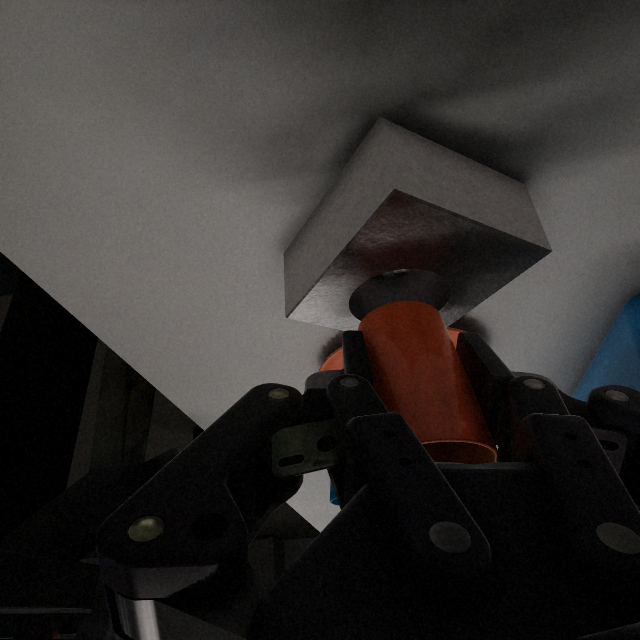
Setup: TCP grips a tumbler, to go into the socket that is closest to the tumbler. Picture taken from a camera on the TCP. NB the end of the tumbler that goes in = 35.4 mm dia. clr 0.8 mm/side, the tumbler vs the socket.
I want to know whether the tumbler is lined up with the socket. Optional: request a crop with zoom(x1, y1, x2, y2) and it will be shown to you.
zoom(220, 160, 530, 470)
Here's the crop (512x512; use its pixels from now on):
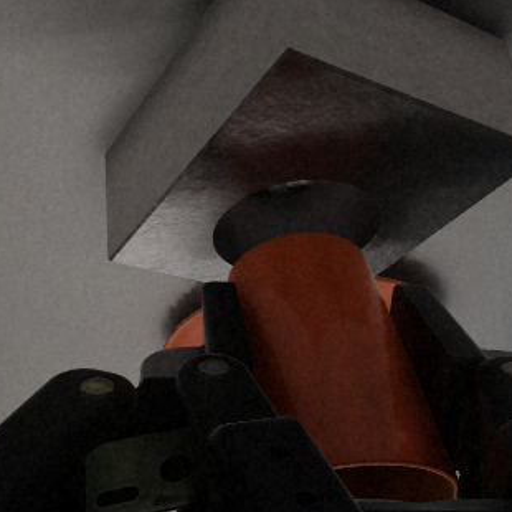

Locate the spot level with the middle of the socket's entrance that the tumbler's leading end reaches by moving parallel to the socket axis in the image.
(290, 240)

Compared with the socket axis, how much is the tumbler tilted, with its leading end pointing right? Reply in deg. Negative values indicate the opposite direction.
-1

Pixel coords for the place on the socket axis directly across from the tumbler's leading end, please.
(302, 266)

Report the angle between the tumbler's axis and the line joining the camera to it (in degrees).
54

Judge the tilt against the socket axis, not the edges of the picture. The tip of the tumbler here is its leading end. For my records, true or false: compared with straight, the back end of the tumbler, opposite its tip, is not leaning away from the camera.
True

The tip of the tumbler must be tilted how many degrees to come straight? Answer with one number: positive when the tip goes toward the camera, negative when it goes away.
+6°

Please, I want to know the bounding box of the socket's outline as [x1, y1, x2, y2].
[212, 180, 380, 275]

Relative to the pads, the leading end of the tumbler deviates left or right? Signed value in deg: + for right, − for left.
-3

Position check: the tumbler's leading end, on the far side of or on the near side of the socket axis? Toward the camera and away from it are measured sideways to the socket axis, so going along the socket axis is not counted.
far side

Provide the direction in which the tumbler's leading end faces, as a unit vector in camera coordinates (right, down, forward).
[-0.06, -0.79, 0.61]

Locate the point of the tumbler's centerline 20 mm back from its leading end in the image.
(312, 353)

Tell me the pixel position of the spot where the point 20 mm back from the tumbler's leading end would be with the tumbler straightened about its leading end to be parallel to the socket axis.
(310, 358)

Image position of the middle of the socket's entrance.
(296, 231)

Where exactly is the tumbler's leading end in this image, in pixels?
(296, 275)

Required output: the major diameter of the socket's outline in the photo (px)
170

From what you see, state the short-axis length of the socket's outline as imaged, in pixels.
91
